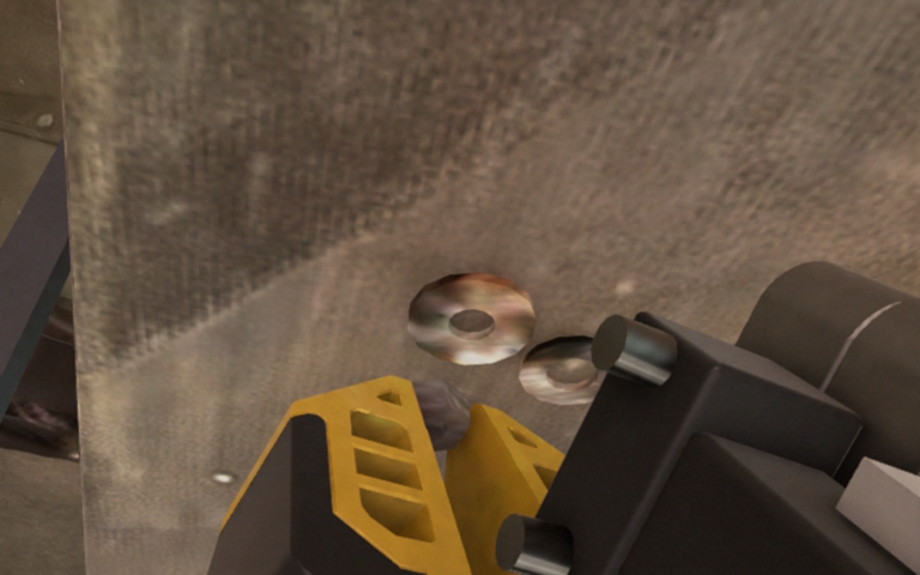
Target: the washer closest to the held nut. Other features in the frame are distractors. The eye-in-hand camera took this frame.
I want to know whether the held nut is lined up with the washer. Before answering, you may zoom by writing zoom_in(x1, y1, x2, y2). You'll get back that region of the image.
zoom_in(250, 100, 660, 510)
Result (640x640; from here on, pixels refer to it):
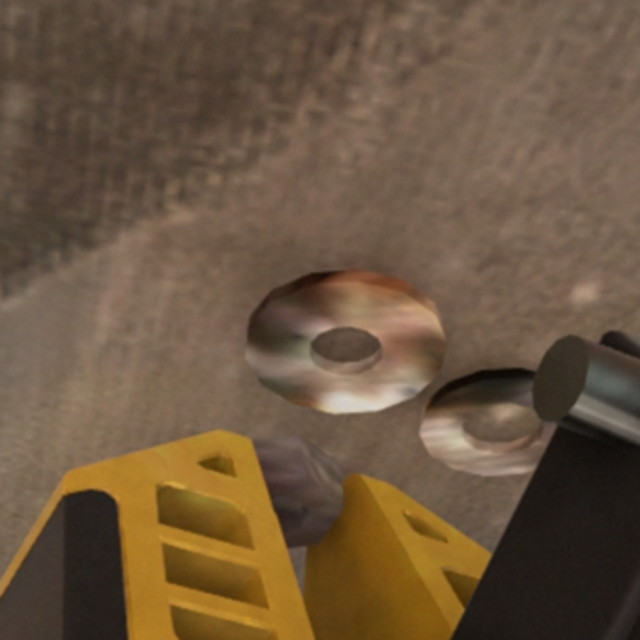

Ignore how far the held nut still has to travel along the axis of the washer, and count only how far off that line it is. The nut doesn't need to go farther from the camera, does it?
No, it doesn't.

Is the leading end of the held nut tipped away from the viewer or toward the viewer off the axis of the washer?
away

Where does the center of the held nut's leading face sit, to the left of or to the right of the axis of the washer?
left

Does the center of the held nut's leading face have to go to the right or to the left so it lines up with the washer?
right

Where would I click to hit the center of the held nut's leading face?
(276, 474)

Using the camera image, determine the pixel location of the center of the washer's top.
(345, 351)

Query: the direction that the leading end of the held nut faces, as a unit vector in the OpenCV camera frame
[-0.05, -0.68, 0.74]

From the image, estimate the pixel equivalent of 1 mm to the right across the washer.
6.8

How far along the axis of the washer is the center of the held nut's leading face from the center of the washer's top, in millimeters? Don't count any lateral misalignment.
21.0 mm

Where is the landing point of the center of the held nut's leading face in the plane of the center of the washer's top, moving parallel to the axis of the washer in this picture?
(280, 355)

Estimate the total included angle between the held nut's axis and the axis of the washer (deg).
6

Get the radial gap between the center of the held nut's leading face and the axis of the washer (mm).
9.7
